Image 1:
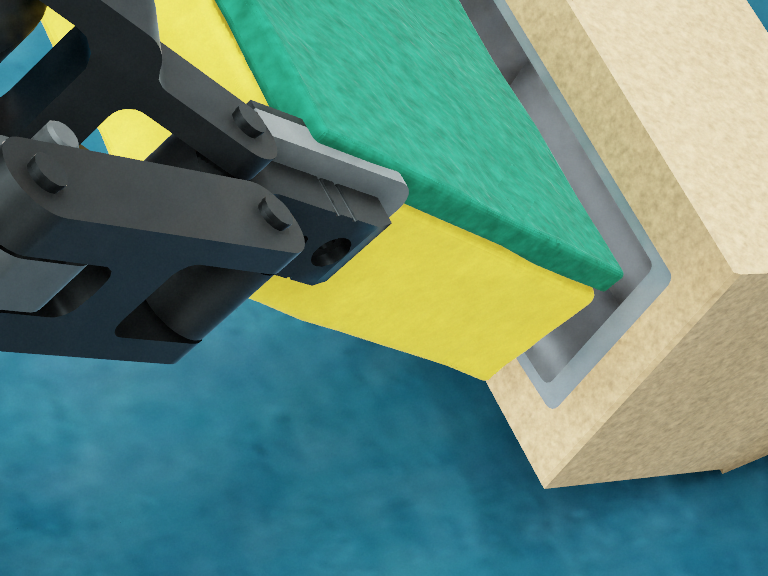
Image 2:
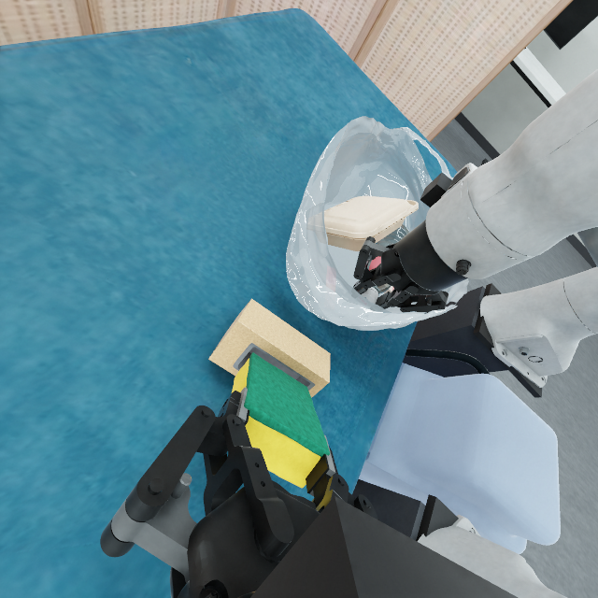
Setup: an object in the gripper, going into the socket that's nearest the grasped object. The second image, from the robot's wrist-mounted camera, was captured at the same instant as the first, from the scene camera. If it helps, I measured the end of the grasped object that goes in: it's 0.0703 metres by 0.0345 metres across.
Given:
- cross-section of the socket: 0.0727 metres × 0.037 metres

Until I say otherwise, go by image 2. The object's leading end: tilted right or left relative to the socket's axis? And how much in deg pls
9° left
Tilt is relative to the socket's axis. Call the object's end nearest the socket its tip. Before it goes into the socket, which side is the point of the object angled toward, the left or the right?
It's angled toward the left.
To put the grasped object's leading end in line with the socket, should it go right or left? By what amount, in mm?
0.1 mm right
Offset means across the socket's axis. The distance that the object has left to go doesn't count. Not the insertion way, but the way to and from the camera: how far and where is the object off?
1.6 mm too far from the camera
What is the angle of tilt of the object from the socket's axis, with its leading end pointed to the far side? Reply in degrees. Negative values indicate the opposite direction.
21
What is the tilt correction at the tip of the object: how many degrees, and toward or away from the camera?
21° toward the camera
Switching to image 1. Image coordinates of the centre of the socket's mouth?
[507, 176]
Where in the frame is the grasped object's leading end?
[470, 184]
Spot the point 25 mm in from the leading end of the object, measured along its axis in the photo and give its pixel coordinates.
[400, 150]
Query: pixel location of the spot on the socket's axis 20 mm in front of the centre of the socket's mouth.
[425, 177]
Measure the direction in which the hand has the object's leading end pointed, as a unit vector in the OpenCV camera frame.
[0.52, 0.20, 0.83]
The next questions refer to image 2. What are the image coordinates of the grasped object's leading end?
[271, 382]
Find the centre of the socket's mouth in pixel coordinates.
[273, 375]
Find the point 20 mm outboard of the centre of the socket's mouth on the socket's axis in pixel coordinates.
[269, 389]
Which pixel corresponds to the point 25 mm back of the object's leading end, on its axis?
[271, 394]
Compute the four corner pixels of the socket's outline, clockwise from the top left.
[254, 345], [311, 383], [290, 402], [235, 367]
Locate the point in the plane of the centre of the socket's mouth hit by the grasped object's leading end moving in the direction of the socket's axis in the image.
[272, 376]
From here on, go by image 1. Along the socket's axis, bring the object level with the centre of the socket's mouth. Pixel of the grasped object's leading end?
[504, 184]
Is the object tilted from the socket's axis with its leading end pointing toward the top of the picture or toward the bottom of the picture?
down
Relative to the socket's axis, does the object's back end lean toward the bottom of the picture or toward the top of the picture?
up
